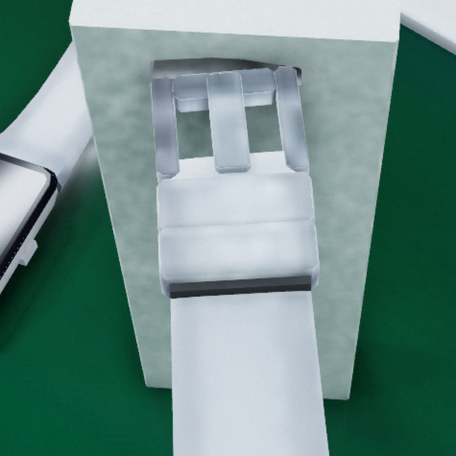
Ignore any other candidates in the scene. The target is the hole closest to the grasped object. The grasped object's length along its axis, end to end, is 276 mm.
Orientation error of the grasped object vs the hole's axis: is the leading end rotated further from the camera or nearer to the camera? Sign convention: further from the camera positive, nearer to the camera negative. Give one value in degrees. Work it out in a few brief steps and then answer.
If it were straight, the grasped object would be seen about 46° from end-on
It's seen about 47° from end-on
Its back end leans 47 - 46 = 1° further from the camera, so its leading end points nearer to the camera
Final answer: -1
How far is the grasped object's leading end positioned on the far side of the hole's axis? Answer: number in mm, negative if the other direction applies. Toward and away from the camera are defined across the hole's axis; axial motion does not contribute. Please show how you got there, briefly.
Leading end at [224, 72], hole at [225, 70]
Gap along the axis ≈ 3.8 mm
Pushed straight in, it lands at [227, 52]
Its miss has a component of 18.0 px nearer to the camera
Scale that way ≈ 5.2 px/mm
Offset = 18.0 / 5.2 = 3.5 mm
Final answer: -3.5
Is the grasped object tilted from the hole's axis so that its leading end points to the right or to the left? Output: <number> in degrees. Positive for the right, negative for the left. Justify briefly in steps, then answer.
Leading end at [224, 72]
50 mm back along its center line: [239, 388]
If it were straight, that would be at [186, 384]
The difference has a component of 53.3 px to the right
At about 8.24 px/mm, that's 53.3 / 8.24 = 6.5 mm
Its back end leans asin(6.5 / 50) = 7° that way, so its leading end points to the left
Final answer: -7
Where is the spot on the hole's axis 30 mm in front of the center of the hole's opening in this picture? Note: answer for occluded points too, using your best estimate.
[204, 240]
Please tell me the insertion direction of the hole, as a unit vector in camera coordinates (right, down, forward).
[0.08, -0.90, 0.42]
